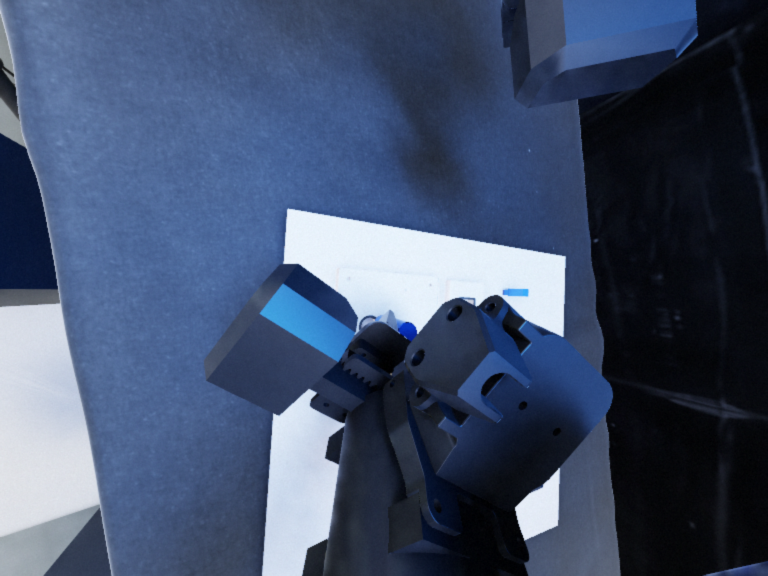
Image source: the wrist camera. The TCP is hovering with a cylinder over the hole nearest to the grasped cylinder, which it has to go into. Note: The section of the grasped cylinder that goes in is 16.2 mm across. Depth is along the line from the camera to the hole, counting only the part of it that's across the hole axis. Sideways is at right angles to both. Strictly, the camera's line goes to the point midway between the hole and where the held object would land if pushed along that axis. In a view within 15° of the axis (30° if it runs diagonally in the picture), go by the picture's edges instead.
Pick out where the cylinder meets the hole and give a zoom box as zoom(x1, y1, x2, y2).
zoom(350, 260, 450, 360)
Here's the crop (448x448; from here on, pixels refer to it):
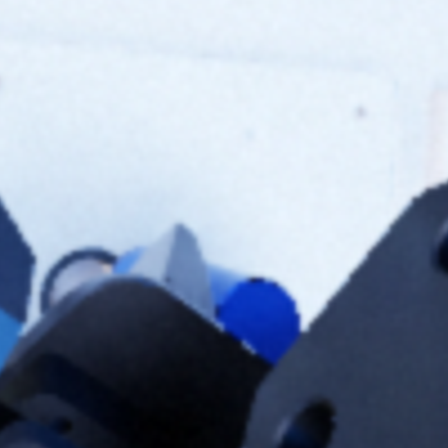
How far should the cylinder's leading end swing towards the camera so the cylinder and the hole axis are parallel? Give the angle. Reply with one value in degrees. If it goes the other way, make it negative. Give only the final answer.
0
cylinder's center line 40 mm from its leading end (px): [230, 317]
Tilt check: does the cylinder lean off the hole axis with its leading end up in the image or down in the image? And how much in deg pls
up, 1°
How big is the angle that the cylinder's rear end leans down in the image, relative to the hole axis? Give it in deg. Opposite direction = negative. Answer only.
+1
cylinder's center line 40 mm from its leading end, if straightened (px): [233, 313]
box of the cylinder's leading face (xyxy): [106, 245, 180, 325]
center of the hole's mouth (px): [88, 298]
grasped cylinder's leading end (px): [144, 285]
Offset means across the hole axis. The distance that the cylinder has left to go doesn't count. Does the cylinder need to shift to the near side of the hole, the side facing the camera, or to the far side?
near
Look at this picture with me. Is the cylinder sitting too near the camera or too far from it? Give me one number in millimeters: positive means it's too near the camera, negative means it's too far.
-3.1 mm
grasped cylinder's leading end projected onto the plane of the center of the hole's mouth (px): [110, 275]
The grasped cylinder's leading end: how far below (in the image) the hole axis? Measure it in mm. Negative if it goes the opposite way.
-6.3
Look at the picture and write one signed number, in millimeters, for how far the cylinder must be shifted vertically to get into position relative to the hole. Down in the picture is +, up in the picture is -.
+6.3 mm
